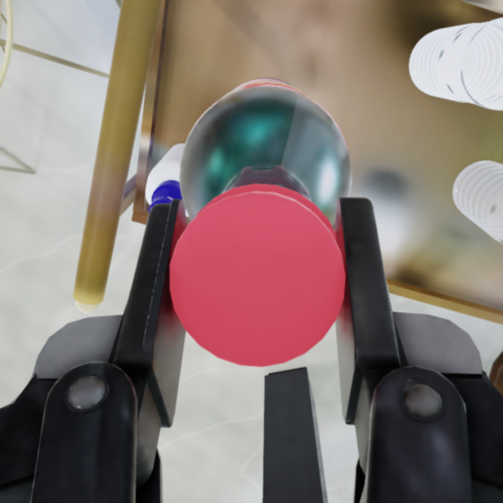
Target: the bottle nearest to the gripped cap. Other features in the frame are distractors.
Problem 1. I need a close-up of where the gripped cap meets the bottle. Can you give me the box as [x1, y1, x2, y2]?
[90, 140, 380, 430]
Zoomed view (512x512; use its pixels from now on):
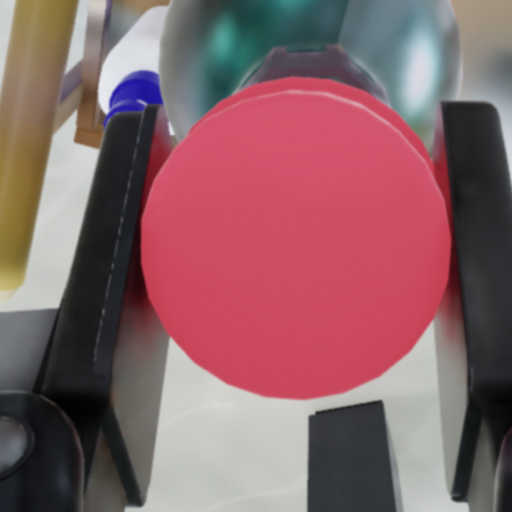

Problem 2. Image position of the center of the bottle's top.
[310, 151]

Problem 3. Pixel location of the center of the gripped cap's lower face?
[301, 219]

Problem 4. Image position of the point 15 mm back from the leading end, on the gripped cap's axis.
[296, 241]

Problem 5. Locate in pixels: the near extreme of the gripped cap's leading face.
[308, 76]

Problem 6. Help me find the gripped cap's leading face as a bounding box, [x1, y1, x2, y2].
[161, 76, 444, 357]

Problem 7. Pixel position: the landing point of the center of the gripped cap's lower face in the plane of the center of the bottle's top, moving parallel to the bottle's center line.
[305, 151]

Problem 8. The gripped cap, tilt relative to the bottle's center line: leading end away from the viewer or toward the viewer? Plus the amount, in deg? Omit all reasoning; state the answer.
Away, 13 degrees

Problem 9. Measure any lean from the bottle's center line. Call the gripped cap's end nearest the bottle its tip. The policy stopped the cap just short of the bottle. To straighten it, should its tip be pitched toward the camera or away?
Its tip should be pitched toward the camera.

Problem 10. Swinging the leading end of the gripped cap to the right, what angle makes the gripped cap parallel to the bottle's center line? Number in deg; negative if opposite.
-1
